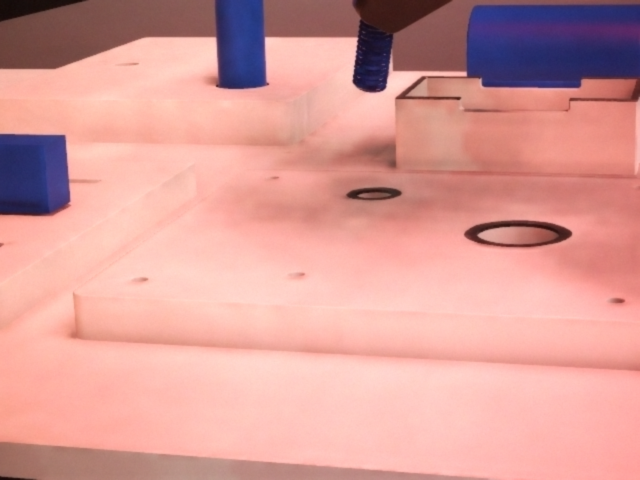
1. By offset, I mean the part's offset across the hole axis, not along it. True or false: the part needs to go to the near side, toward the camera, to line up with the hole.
True
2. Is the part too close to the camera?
No.
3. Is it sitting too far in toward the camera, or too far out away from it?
Too far out away from it
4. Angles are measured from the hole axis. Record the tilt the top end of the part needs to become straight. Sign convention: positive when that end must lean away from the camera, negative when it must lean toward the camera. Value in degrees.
20°
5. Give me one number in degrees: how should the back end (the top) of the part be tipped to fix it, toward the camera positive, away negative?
-20°
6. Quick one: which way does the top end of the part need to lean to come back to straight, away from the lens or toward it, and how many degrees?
Away from the lens, 20°
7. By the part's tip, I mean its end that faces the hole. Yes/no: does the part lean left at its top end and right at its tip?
no
